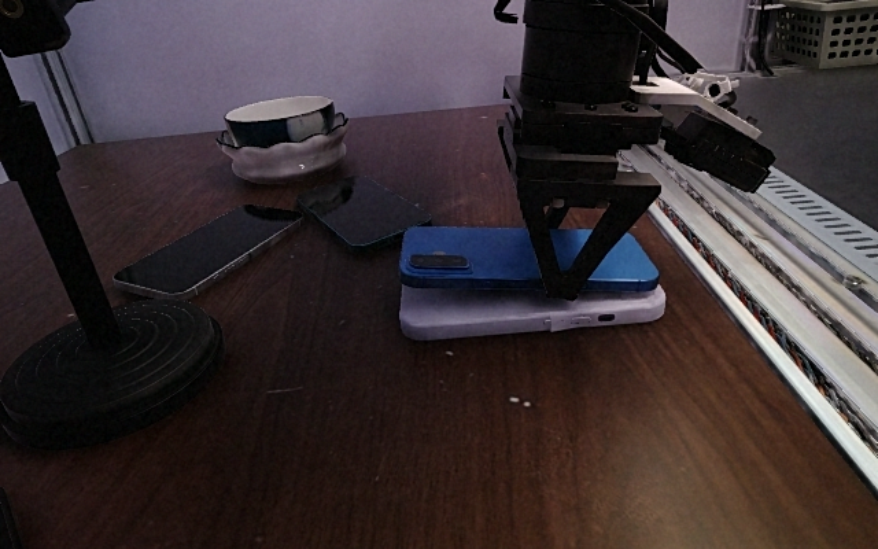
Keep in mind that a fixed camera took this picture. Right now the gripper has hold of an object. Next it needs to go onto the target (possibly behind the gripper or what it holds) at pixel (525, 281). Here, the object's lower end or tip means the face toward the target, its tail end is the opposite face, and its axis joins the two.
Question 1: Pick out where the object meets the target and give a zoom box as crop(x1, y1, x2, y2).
crop(230, 0, 750, 520)
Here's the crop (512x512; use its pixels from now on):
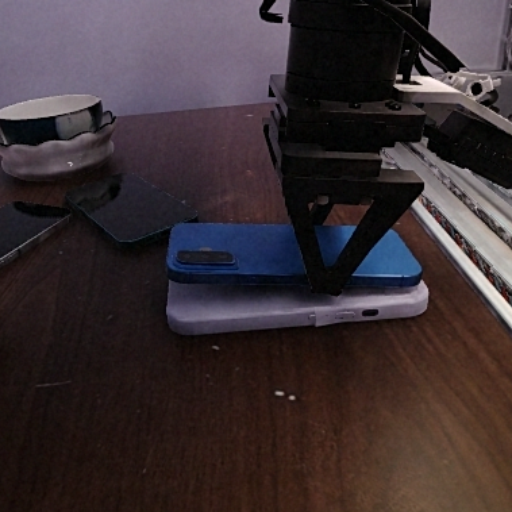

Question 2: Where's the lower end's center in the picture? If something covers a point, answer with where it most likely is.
(287, 258)

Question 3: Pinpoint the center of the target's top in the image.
(290, 276)

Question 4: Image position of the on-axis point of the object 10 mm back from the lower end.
(289, 243)

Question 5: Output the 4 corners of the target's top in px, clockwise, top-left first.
(170, 259), (395, 239), (436, 297), (165, 320)

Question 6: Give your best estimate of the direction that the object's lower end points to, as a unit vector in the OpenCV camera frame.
[-0.01, 0.89, 0.46]

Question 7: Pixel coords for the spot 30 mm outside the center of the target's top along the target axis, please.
(289, 232)

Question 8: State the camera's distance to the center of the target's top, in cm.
35.4 cm

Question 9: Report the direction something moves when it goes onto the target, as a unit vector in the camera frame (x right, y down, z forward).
[0.09, 0.88, 0.47]

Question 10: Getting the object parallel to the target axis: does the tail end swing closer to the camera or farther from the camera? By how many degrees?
2° closer

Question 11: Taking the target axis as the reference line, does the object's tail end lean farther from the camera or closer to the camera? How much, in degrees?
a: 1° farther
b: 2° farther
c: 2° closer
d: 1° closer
b

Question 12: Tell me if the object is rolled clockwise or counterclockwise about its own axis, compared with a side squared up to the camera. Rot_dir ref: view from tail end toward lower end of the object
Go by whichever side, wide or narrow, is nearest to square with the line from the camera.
Counterclockwise

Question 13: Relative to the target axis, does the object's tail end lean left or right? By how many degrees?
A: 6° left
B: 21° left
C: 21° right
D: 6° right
D

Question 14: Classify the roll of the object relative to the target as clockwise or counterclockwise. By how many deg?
1° clockwise

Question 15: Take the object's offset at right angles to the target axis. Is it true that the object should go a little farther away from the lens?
No

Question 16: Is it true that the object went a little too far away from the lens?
Yes
